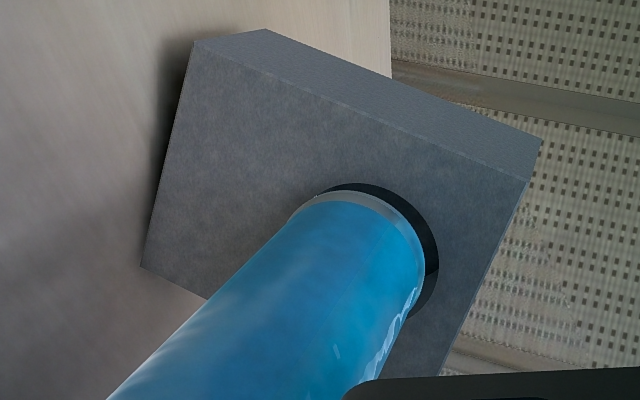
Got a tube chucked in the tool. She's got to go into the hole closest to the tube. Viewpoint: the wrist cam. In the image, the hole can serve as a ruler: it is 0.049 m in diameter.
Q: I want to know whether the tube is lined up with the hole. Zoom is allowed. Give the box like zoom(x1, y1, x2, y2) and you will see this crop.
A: zoom(230, 80, 530, 380)
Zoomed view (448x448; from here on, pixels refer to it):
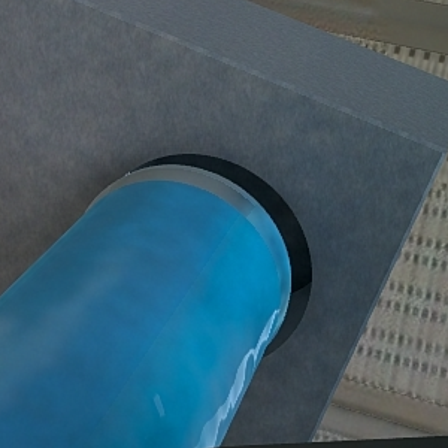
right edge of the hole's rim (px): [312, 280]
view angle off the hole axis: 27.3 degrees
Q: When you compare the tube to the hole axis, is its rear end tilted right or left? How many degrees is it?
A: right, 0.4 degrees
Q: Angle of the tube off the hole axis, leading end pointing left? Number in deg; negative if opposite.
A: 0.4
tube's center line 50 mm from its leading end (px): [98, 386]
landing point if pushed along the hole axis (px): [188, 261]
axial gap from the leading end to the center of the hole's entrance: 2.9 mm
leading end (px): [184, 266]
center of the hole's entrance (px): [197, 264]
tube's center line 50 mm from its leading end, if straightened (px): [96, 372]
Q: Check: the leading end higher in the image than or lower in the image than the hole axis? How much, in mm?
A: higher, 0.6 mm
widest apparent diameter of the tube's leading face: 220 px
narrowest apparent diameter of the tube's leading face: 189 px
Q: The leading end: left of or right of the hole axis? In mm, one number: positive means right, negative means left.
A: -2.1
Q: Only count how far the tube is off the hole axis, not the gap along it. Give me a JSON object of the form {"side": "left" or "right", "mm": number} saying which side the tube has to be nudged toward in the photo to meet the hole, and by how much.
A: {"side": "right", "mm": 2.1}
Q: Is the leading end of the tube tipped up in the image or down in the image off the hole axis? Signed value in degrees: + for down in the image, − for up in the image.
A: -3.0
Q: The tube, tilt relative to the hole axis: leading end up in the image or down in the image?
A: up
